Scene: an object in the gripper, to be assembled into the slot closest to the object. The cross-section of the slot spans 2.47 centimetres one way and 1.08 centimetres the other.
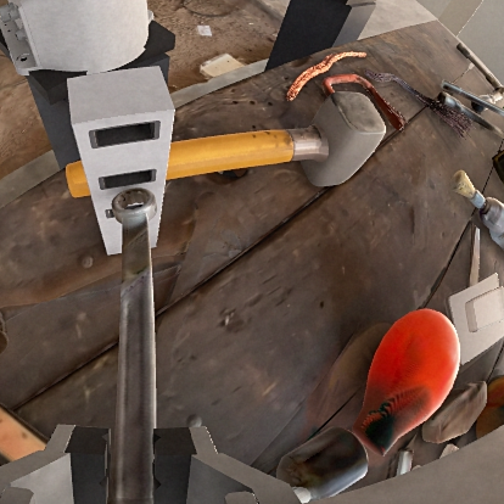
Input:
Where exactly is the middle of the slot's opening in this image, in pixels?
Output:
[127, 179]
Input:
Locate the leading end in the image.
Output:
[133, 193]
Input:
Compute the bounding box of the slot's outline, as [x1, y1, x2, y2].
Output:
[102, 170, 152, 188]
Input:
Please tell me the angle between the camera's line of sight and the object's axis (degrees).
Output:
35
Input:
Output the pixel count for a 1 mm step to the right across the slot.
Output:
2.0
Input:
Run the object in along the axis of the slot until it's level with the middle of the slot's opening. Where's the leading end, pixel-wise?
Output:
[132, 186]
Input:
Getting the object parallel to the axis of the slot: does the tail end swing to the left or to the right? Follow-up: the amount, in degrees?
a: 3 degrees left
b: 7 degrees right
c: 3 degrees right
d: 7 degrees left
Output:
b
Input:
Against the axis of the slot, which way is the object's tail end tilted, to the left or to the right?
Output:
left
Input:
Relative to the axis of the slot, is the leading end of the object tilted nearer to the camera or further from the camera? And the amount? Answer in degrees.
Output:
27 degrees further
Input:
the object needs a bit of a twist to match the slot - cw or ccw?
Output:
cw
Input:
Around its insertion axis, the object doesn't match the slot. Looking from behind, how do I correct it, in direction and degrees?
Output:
Clockwise by 9°
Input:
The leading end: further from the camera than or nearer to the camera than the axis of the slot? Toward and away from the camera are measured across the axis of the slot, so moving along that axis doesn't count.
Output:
further
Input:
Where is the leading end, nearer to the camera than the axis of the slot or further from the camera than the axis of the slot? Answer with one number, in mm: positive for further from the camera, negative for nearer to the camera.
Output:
+8.1
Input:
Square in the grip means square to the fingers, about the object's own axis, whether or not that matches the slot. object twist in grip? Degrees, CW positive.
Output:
-12°
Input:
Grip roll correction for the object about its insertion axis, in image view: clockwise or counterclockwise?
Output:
clockwise
